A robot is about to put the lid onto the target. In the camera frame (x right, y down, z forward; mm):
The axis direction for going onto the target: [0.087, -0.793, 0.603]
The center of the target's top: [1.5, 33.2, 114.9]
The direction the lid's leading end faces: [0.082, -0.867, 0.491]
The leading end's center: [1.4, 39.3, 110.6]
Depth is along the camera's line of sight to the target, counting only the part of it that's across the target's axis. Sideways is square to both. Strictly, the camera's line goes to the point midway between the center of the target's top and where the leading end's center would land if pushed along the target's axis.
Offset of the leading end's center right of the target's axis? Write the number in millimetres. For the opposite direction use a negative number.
0.6

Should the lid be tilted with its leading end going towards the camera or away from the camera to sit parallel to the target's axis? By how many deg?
7.7 deg away

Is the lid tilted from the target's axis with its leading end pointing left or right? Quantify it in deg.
0.4 deg left
